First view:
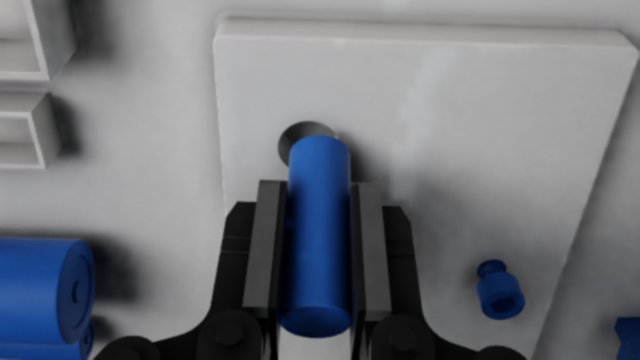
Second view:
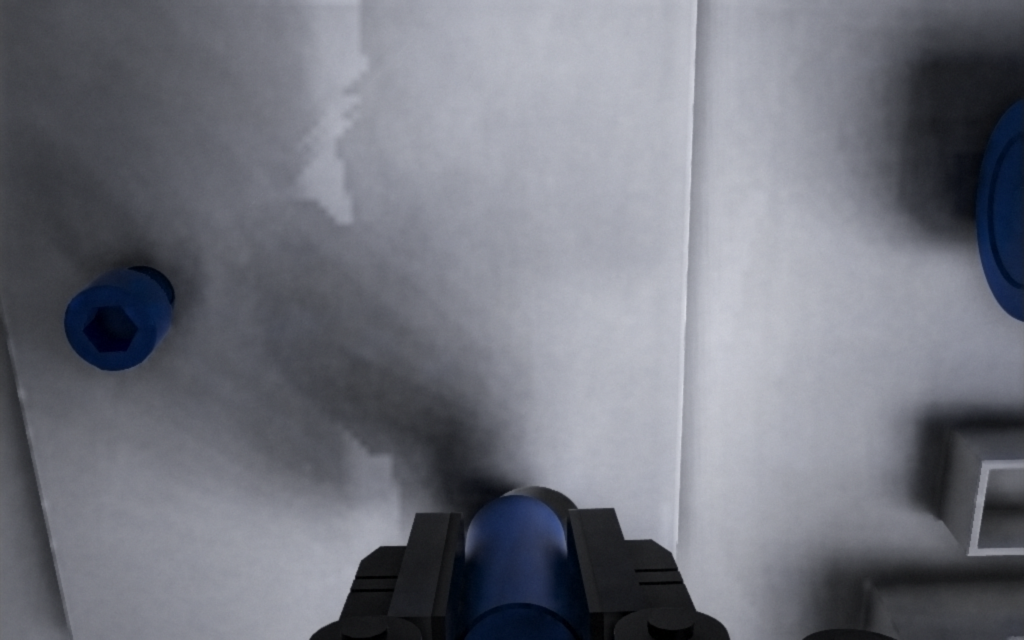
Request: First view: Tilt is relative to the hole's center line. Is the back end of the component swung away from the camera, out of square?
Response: Yes
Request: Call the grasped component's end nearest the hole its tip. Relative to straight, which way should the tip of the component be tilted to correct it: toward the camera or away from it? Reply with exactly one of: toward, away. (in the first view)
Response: away
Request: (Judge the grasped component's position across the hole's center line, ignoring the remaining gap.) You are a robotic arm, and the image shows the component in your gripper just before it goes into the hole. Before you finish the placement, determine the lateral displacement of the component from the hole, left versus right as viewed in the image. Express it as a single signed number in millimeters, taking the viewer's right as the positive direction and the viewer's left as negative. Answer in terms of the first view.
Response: +3.0 mm
